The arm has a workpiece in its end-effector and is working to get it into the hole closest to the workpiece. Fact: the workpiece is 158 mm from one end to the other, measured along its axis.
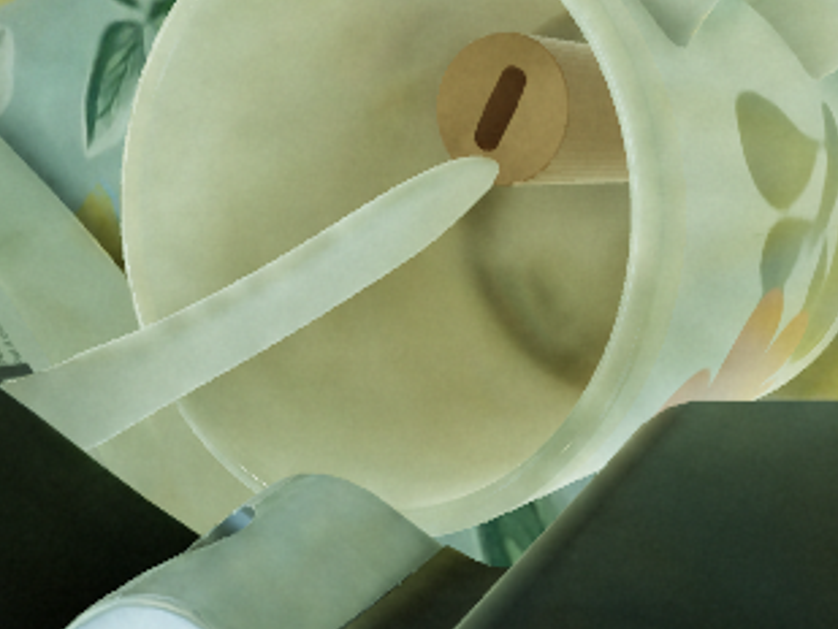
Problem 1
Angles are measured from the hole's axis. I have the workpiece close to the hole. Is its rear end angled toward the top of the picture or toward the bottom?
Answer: Bottom
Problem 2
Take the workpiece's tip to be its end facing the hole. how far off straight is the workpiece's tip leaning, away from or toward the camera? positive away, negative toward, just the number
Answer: +8°
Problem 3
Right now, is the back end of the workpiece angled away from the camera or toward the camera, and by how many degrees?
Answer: Toward the camera, 8 degrees
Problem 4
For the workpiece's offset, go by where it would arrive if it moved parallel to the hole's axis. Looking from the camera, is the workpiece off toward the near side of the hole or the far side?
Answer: Near side
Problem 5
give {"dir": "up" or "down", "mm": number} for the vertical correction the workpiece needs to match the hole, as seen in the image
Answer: {"dir": "up", "mm": 9}
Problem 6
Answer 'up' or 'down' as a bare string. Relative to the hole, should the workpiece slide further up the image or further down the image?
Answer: up
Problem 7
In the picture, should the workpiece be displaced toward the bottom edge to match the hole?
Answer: No
